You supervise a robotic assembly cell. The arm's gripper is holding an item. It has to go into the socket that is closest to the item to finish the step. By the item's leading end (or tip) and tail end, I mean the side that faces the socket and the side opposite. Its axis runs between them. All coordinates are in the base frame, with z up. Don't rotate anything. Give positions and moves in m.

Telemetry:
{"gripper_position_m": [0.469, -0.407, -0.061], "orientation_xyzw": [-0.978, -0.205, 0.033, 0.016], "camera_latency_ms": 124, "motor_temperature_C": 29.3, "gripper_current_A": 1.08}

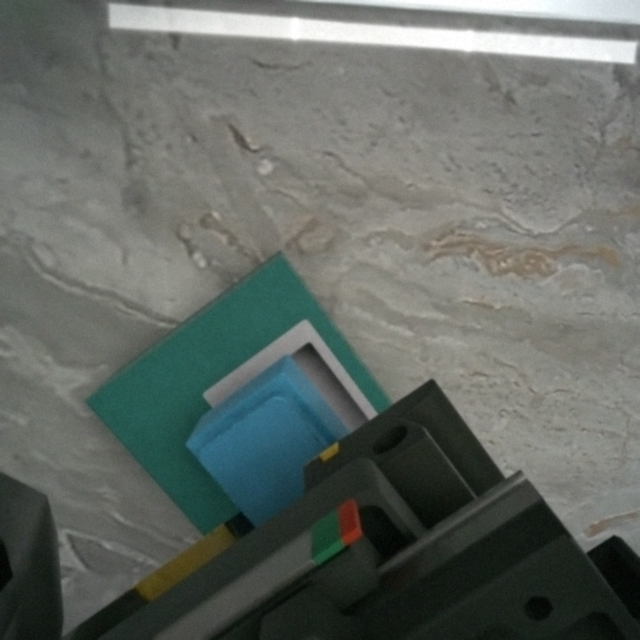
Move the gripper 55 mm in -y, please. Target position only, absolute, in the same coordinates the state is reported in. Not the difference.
[0.469, -0.462, -0.061]
